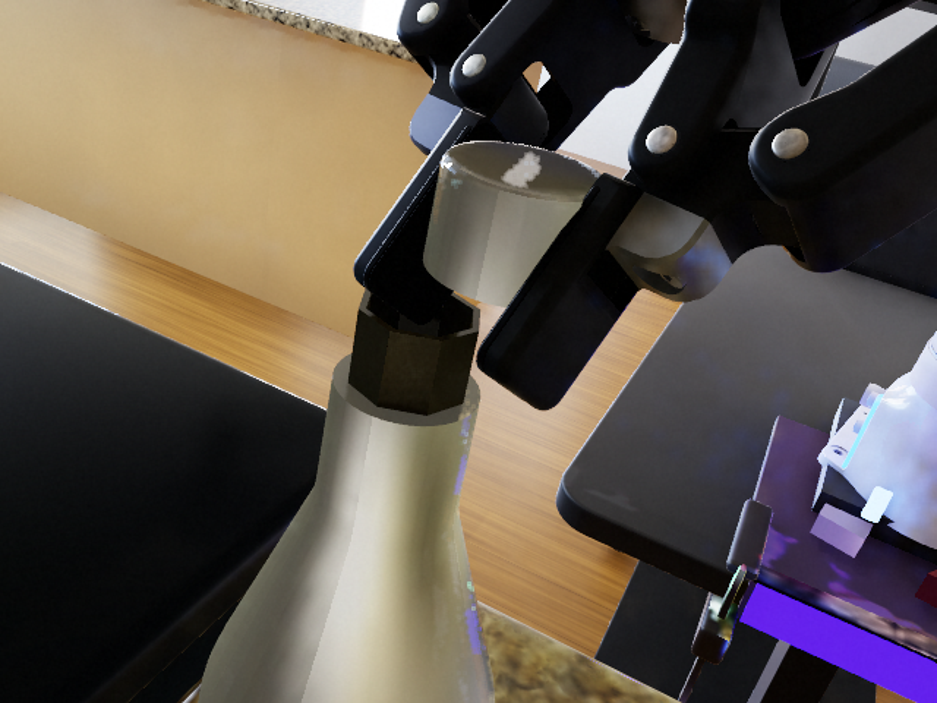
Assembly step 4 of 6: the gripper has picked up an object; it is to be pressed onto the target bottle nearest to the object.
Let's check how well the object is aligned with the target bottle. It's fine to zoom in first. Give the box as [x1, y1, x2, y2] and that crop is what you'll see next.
[310, 10, 750, 450]
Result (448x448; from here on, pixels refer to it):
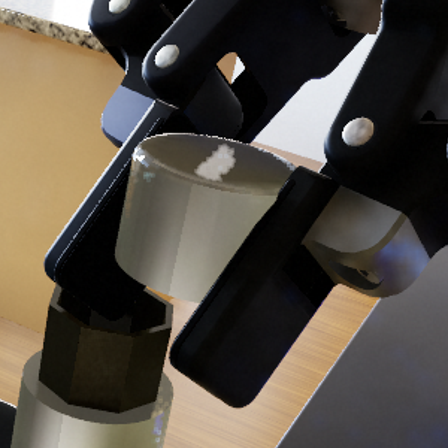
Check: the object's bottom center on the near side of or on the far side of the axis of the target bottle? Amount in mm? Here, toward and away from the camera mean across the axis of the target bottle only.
near side, 6 mm
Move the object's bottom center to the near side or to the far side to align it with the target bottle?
far side
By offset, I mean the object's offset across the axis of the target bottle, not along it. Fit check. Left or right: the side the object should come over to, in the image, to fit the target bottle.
Left
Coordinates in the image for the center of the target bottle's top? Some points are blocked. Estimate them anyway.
(113, 304)
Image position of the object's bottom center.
(199, 266)
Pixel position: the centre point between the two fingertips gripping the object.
(138, 341)
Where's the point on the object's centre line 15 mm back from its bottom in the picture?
(217, 186)
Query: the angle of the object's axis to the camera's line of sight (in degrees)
67 degrees
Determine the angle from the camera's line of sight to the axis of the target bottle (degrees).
64 degrees
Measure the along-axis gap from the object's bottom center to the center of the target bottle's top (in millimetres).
14 mm
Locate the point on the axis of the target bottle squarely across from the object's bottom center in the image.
(125, 238)
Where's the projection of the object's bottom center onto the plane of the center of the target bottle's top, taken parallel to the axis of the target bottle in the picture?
(184, 333)
